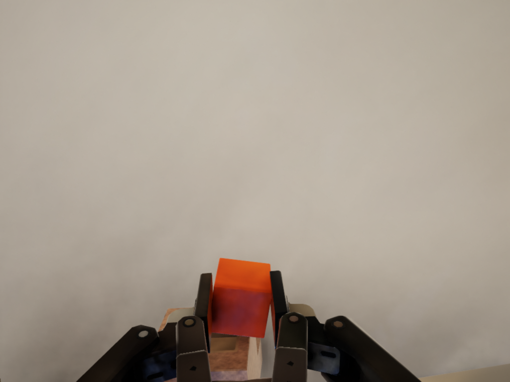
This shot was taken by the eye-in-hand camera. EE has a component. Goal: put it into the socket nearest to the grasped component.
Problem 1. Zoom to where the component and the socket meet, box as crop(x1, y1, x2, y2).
crop(150, 202, 330, 382)
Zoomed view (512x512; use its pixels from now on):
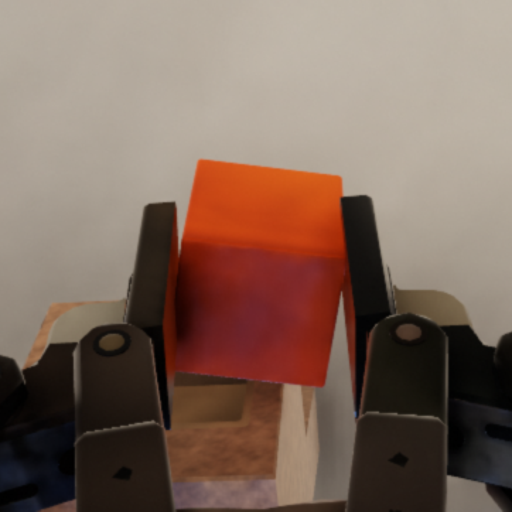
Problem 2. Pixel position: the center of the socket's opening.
(173, 369)
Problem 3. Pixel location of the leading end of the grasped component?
(249, 330)
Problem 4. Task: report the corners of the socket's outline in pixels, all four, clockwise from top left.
(115, 324), (255, 318), (241, 421), (80, 426)
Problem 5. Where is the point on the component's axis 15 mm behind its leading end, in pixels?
(258, 266)
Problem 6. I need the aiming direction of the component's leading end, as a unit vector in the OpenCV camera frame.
[-0.13, 0.94, 0.32]
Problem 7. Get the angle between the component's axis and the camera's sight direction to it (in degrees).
52
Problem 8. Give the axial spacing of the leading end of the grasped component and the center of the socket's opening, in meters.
0.0143
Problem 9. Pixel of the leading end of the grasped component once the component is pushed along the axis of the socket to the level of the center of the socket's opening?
(256, 389)
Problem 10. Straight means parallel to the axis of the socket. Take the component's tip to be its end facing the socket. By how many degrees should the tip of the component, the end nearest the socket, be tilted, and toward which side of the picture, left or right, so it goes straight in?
12° to the right
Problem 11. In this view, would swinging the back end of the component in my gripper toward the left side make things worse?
No
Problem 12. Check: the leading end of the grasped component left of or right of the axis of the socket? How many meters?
0.0164 m right
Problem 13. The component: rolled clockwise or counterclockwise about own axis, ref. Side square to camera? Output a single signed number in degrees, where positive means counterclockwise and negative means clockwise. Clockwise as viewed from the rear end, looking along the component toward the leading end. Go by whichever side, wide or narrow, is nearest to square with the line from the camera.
2
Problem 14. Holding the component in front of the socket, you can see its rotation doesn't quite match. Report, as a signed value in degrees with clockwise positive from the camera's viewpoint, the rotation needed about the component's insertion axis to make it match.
+2 degrees
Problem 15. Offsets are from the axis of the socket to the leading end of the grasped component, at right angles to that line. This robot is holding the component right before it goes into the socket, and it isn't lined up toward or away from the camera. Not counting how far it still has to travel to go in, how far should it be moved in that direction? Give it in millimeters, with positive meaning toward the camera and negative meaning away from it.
-10.7 mm
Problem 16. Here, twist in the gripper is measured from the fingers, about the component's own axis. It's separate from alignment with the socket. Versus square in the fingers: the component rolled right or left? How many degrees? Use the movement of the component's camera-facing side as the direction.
3° left
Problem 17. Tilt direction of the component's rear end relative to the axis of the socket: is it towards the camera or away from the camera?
Towards
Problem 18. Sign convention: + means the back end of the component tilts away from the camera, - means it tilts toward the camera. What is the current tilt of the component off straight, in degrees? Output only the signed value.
-3
